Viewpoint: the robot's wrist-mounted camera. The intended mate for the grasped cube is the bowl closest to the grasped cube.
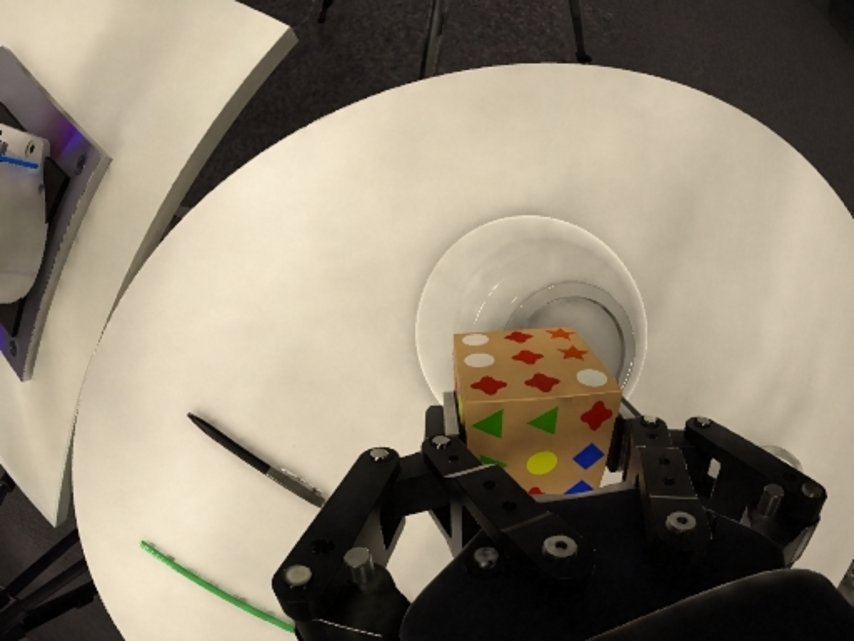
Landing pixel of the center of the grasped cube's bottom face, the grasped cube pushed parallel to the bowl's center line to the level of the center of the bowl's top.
[507, 376]
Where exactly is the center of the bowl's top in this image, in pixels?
[569, 356]
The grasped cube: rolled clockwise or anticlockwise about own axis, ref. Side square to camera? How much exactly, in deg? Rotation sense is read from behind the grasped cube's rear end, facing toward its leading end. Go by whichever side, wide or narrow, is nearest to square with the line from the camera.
19 degrees clockwise
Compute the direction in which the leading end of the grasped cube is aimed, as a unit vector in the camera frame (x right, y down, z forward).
[0.00, -0.38, 0.93]
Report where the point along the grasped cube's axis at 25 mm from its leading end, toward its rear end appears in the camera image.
[523, 414]
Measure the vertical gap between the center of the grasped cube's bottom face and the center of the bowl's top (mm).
10.4
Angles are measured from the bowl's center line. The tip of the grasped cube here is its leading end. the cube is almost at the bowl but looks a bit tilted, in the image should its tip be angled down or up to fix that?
its tip should be angled down.
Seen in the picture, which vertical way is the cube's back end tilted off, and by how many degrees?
Down, 15°
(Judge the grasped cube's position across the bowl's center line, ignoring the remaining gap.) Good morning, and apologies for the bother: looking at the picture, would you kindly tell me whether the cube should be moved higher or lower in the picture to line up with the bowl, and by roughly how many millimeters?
Higher, by 9.3 mm
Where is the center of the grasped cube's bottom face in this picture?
[512, 382]
